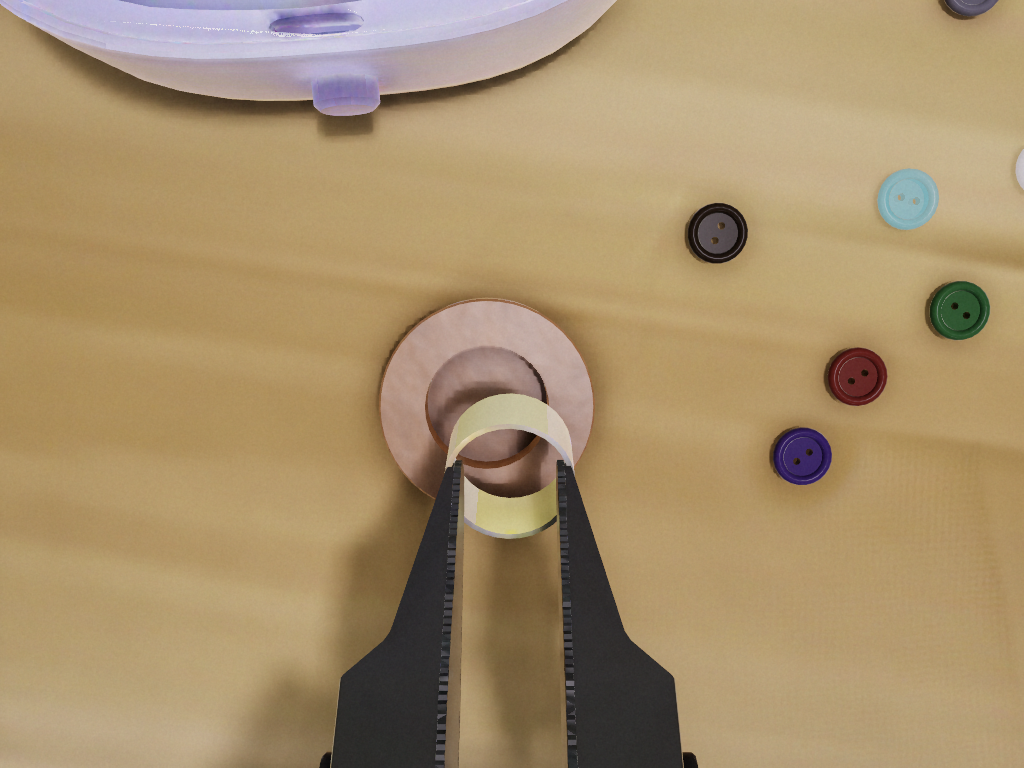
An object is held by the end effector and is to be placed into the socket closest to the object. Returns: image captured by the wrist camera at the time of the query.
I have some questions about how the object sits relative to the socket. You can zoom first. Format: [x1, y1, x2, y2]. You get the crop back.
[330, 320, 660, 650]
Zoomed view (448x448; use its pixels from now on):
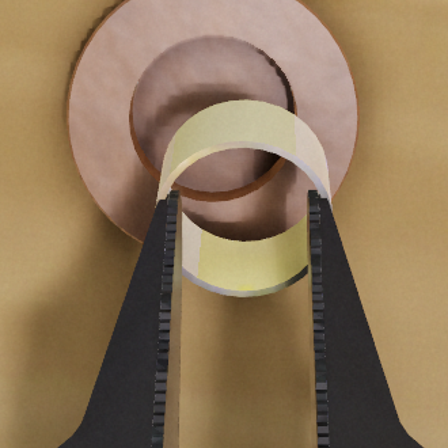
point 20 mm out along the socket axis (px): (212, 143)
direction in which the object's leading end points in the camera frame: [0.01, -0.39, 0.92]

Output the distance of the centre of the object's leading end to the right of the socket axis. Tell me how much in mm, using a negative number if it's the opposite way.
4

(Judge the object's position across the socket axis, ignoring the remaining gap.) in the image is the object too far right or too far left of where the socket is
too far right

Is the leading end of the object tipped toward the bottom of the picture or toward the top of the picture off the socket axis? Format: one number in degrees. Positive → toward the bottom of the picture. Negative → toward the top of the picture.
-17

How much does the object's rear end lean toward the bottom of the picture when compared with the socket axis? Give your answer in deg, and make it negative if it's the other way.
17
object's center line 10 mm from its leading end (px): (243, 217)

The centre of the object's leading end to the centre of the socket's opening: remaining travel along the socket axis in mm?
Hard to tell when looking along the axis: probably 7 to 24 mm. A look from the side would settle it.
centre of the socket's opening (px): (213, 119)
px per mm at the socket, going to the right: 7.6
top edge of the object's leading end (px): (244, 99)
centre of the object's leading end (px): (245, 175)
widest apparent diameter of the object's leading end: 165 px
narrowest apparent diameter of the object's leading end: 146 px

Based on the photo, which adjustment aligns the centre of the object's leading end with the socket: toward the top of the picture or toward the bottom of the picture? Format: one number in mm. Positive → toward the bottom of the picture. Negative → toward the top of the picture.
-4

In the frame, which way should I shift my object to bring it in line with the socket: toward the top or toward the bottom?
top
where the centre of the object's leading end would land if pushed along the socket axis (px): (242, 151)
